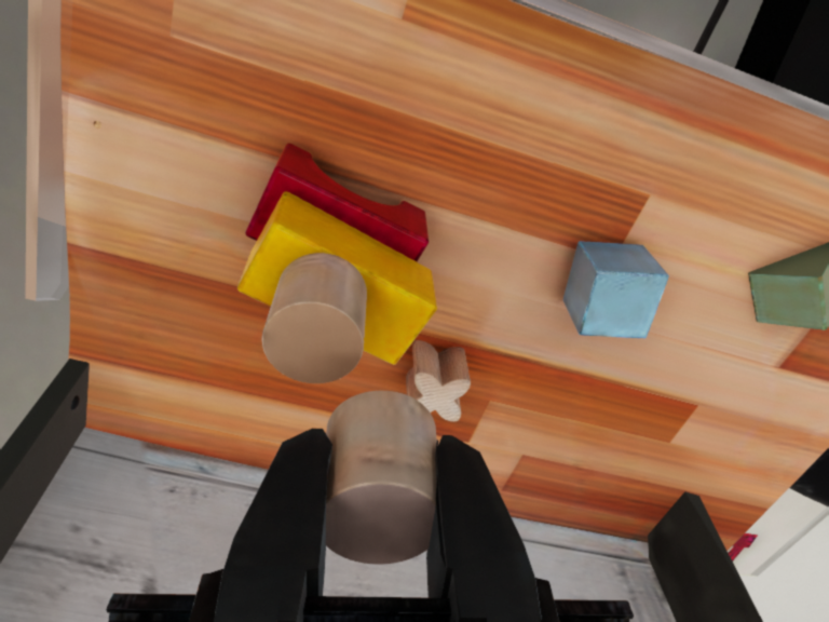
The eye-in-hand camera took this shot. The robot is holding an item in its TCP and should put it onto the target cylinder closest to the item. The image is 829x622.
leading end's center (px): (381, 430)
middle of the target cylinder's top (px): (312, 345)
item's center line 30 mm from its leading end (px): (379, 525)
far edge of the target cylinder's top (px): (310, 384)
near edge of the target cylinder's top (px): (315, 302)
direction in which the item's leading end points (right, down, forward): [-0.03, -0.55, 0.84]
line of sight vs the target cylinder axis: 36.3 deg
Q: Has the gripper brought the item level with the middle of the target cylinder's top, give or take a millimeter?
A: no
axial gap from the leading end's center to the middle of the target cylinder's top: 19.8 mm
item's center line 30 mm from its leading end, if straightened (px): (380, 524)
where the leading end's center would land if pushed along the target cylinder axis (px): (382, 383)
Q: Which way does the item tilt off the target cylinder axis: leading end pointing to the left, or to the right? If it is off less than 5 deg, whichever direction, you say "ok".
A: ok
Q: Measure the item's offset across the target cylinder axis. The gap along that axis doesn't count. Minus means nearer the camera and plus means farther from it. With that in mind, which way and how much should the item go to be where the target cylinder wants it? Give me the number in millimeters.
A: -11.7 mm
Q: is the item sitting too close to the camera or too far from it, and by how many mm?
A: too far from the camera, 11.7 mm
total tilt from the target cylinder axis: 0.8 deg
